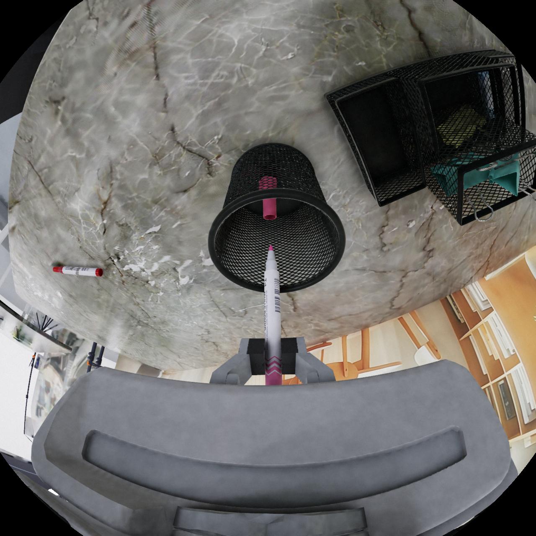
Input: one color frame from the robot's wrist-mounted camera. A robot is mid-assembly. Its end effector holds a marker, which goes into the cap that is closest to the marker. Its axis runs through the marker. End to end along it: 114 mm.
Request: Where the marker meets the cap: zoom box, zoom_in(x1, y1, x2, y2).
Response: zoom_in(220, 190, 320, 290)
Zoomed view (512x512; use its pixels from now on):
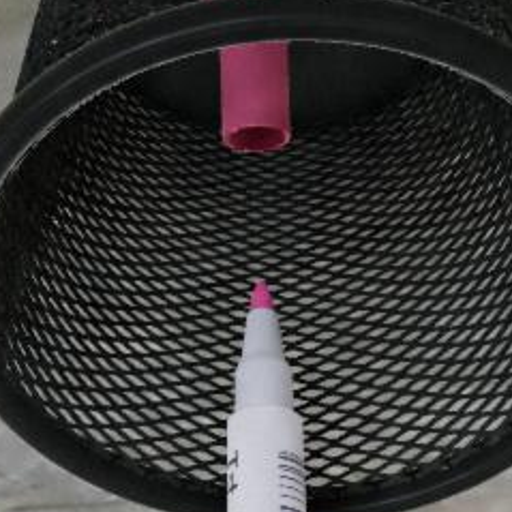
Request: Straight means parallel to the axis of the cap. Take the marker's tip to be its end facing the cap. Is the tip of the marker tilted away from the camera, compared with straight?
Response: Yes
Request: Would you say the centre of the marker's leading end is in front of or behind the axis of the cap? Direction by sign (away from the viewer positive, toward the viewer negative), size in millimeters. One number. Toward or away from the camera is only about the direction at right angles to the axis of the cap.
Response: 2
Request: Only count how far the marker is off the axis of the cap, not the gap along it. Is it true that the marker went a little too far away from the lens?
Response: Yes
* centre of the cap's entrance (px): [256, 138]
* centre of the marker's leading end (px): [261, 281]
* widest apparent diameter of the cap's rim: 59 px
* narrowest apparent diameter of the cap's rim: 24 px
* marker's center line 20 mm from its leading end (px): [264, 396]
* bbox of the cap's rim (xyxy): [227, 126, 285, 150]
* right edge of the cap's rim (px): [286, 137]
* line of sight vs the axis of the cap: 66 degrees
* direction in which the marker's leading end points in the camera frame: [-0.01, -0.88, 0.47]
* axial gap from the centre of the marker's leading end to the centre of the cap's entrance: 23 mm
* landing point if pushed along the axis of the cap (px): [256, 142]
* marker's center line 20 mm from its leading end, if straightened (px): [265, 410]
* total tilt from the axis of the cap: 17 degrees
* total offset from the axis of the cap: 2 mm
